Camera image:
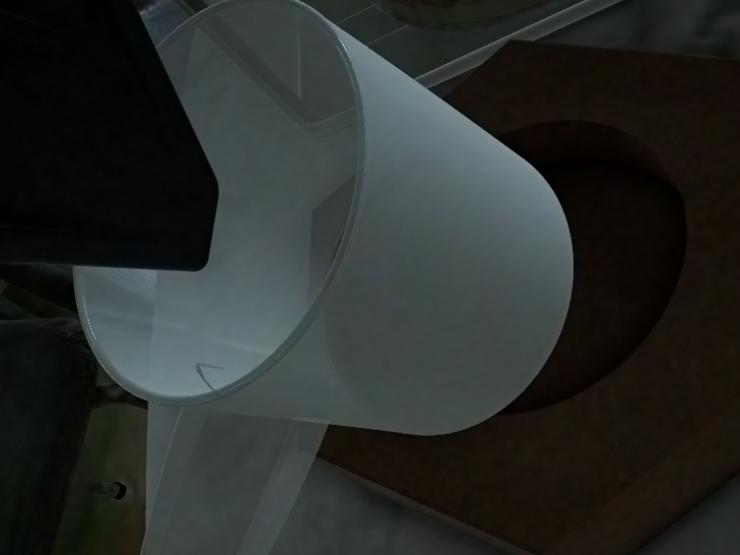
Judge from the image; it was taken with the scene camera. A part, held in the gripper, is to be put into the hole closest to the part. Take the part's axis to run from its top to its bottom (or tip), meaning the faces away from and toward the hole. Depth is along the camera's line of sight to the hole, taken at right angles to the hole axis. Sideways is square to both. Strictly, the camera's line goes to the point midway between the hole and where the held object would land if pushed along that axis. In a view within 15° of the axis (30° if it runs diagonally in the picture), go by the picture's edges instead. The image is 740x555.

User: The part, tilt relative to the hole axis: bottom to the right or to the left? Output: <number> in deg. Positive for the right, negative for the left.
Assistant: +13

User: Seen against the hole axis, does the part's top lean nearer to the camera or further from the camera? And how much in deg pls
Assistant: 7 deg nearer

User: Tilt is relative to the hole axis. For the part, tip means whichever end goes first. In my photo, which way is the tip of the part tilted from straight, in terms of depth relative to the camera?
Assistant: Away from the camera
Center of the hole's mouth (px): [521, 259]
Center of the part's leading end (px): [442, 287]
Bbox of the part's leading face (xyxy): [327, 145, 578, 436]
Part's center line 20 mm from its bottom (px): [359, 254]
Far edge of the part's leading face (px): [363, 203]
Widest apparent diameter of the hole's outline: 337 px
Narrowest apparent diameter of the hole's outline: 260 px
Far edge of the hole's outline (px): [438, 175]
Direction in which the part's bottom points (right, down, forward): [0.59, 0.20, 0.78]
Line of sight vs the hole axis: 39 deg
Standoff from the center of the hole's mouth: 6.2 mm
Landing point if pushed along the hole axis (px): [461, 306]
